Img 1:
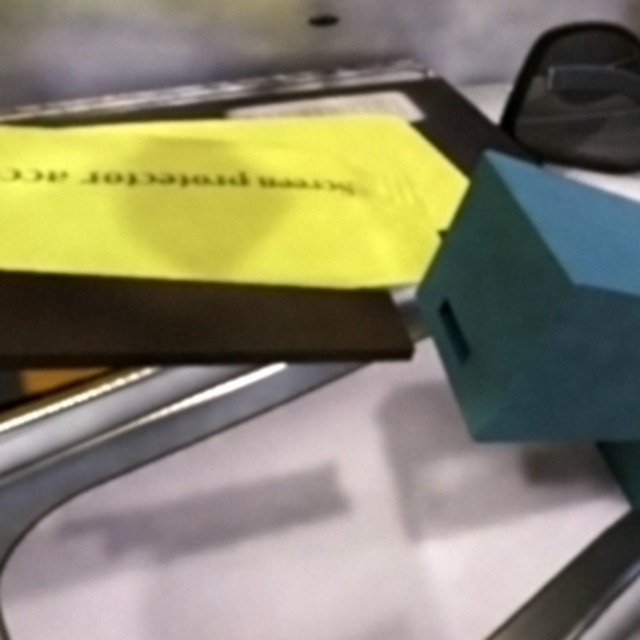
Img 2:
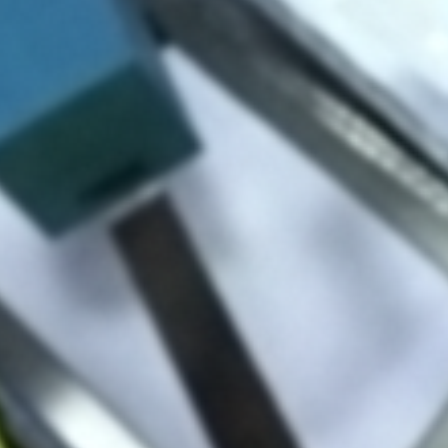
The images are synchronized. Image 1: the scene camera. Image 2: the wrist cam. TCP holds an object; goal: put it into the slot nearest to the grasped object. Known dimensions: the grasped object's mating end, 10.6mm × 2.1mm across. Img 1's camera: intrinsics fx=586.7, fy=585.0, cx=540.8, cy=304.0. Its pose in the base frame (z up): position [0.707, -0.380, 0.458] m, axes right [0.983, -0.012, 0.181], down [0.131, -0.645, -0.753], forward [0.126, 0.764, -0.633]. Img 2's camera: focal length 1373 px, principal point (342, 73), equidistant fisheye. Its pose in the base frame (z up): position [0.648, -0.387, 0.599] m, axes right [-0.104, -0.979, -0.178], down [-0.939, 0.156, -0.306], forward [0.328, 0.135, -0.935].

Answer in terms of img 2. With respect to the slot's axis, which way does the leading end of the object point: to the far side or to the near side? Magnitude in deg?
5 deg to the near side
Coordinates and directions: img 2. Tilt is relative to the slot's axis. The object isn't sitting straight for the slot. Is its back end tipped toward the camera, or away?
Away
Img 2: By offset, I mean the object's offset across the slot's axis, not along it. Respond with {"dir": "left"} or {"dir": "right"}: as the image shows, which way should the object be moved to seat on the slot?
{"dir": "left"}
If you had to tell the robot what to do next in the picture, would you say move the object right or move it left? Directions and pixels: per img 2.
I'd say move it left.
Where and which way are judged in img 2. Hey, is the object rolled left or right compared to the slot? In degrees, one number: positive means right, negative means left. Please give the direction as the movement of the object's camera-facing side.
+2
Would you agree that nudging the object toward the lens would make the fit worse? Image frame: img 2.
Yes
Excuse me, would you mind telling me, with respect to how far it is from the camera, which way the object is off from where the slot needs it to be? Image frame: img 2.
Too near the camera
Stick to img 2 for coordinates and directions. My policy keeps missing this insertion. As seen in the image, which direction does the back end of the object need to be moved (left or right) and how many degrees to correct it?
Left, 3 degrees
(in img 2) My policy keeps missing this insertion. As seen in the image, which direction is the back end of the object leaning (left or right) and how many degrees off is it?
Right, 3 degrees
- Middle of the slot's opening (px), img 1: (453, 331)
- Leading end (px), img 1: (402, 324)
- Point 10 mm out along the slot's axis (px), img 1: (385, 323)
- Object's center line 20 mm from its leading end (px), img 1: (219, 322)
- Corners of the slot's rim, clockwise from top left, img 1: (446, 296), (471, 353), (461, 369), (437, 312)
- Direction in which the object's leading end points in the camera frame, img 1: [0.81, 0.03, 0.58]
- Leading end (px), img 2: (137, 209)
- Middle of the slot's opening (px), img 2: (111, 182)
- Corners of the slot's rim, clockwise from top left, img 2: (75, 196), (138, 159), (146, 169), (84, 205)
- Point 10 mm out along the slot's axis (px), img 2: (130, 229)
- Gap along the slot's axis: 9.4 mm
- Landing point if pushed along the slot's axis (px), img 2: (119, 165)
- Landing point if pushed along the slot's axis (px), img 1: (467, 332)
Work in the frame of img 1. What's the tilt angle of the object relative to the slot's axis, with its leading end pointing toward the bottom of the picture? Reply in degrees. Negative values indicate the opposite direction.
-6
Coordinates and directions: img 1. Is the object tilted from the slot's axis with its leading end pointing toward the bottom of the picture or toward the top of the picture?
Up
